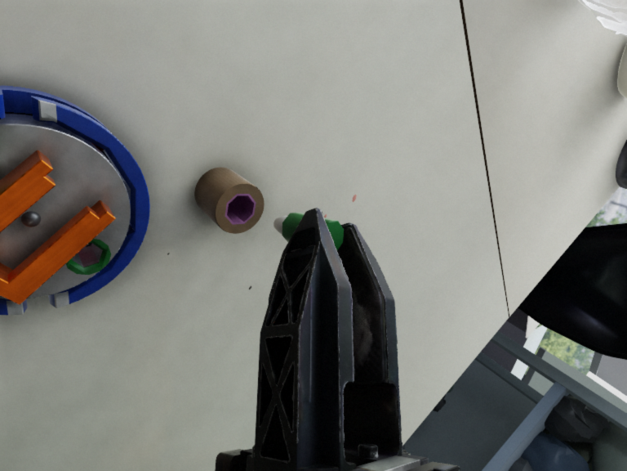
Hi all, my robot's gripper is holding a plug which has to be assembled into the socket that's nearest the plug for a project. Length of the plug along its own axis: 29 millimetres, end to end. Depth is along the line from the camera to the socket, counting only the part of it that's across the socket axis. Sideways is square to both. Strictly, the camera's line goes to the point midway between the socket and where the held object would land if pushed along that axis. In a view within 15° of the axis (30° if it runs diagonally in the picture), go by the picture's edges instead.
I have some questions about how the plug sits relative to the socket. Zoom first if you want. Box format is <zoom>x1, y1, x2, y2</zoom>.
<zoom>200, 170, 360, 330</zoom>
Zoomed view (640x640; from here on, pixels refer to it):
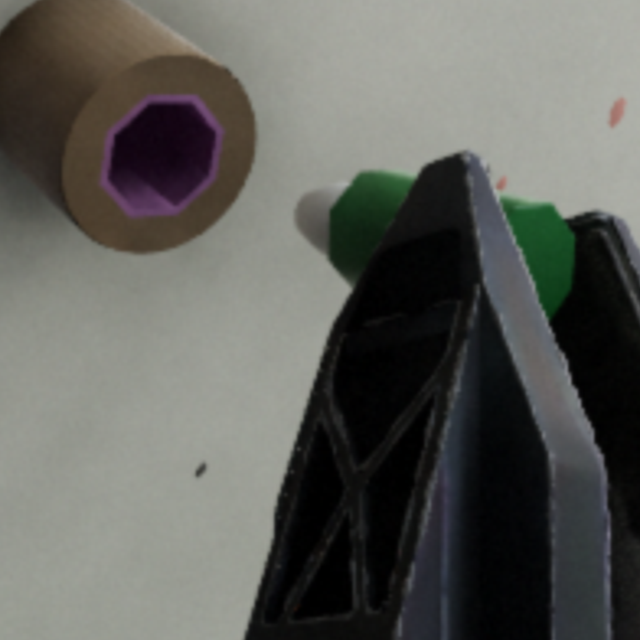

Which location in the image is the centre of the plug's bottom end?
(312, 213)

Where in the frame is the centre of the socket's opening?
(163, 156)

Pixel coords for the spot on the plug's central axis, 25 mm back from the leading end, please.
(496, 261)

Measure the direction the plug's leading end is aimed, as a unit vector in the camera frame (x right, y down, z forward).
[-0.69, -0.18, 0.70]

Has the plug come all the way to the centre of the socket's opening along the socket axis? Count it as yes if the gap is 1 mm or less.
no

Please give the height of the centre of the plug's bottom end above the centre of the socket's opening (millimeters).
20.8 mm

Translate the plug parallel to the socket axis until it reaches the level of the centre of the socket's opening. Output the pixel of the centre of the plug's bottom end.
(208, 134)

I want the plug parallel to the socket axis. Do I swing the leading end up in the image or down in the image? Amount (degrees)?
up, 14 degrees

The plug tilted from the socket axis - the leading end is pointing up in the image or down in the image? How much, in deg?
down, 14 degrees

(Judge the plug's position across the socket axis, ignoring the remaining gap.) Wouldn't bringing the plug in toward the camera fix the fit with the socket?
Yes

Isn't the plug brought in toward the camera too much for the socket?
No
